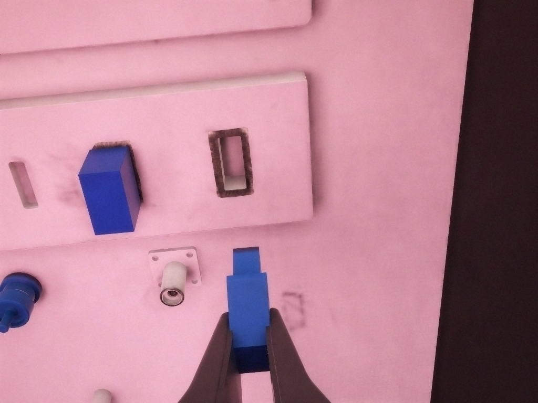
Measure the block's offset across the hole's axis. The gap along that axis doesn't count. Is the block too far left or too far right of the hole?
right

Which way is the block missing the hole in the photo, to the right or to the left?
It's missing it to the right.

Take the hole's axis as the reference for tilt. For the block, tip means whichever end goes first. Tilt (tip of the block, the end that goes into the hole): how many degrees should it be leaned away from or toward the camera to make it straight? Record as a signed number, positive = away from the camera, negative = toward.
7.4°

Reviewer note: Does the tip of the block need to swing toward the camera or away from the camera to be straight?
The tip needs to swing 7.4° away from the camera.

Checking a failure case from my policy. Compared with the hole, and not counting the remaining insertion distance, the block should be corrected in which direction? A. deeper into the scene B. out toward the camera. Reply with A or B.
B

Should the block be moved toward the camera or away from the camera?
toward the camera

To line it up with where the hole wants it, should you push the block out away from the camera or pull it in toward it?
Pull in
